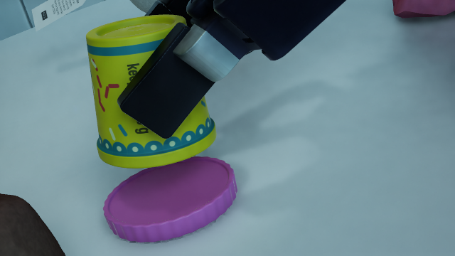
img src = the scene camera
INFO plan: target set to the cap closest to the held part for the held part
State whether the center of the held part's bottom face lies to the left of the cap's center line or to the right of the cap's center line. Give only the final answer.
Right
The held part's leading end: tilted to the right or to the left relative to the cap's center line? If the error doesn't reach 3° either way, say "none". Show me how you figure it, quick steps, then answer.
Leading end at (157, 143)
30 mm back along its center line: (144, 70)
If it were straight, that would be at (135, 72)
The difference has a component of 9.3 px to the right
At about 2.67 px/mm, that's 9.3 / 2.67 = 3.5 mm
Its upper end leans asin(3.5 / 30) = 7° that way, so its leading end points to the left
=> Left
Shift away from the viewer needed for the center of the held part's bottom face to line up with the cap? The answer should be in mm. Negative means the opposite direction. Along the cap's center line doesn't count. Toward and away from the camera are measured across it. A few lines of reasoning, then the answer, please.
Leading end at (157, 143), cap at (168, 190)
Gap along the axis ≈ 16.7 mm
Pushed straight on, it lands at (169, 180)
Its miss has a component of 9.5 px away from the viewer
Scale that way ≈ 1.07 px/mm
Offset = 9.5 / 1.07 = 8.9 mm
=> -8.9
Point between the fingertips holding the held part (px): (126, 105)
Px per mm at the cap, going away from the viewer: 1.1
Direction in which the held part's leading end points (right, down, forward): [0.14, 0.92, 0.35]
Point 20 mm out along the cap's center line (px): (154, 145)
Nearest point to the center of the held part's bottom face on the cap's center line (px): (156, 152)
